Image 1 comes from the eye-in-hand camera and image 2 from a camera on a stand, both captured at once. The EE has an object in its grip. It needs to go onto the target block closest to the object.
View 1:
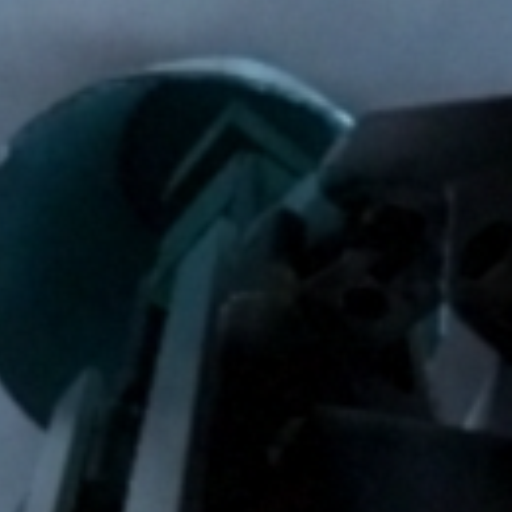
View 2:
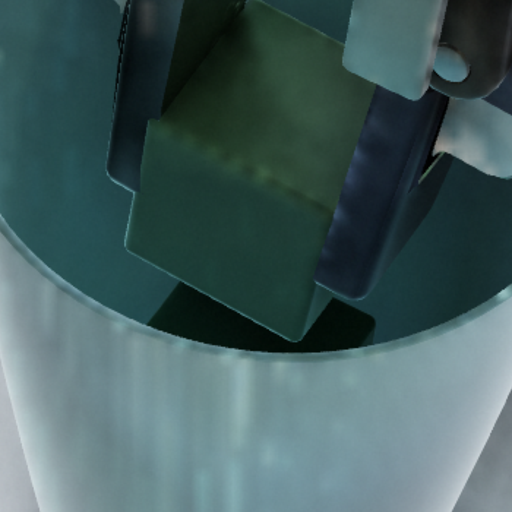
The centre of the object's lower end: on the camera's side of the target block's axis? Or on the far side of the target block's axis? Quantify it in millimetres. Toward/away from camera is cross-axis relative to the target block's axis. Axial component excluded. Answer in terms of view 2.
3.4 mm to the far side
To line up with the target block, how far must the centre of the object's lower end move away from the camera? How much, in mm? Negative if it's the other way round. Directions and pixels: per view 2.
-3.4
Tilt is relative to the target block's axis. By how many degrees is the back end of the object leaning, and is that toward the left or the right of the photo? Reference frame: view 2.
5.2°, toward the right.
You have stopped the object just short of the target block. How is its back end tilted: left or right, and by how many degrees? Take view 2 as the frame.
Right, 5.2°
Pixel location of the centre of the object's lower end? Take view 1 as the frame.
(250, 230)
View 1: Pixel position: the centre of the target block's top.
(238, 199)
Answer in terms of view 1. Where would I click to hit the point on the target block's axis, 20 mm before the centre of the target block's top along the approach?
(233, 230)
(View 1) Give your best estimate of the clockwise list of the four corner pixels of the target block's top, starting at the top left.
(230, 119), (320, 192), (247, 275), (158, 206)
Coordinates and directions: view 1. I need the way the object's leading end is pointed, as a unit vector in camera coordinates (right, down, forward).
[0.06, -0.37, 0.93]
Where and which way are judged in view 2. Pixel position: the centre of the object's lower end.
(258, 235)
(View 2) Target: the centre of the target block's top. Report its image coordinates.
(247, 339)
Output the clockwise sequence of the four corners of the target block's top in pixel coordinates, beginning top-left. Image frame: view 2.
(211, 232), (380, 315), (285, 452), (111, 364)
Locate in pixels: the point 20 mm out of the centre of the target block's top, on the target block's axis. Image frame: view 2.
(257, 243)
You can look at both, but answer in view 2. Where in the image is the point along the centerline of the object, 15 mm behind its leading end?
(277, 157)
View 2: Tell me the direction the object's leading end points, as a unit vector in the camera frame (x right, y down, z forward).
[-0.14, 0.59, 0.79]
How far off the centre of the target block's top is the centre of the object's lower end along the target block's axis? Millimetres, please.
17.4 mm
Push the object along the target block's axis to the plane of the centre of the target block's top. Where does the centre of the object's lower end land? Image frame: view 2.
(249, 318)
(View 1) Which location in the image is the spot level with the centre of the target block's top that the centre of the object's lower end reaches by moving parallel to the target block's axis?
(253, 203)
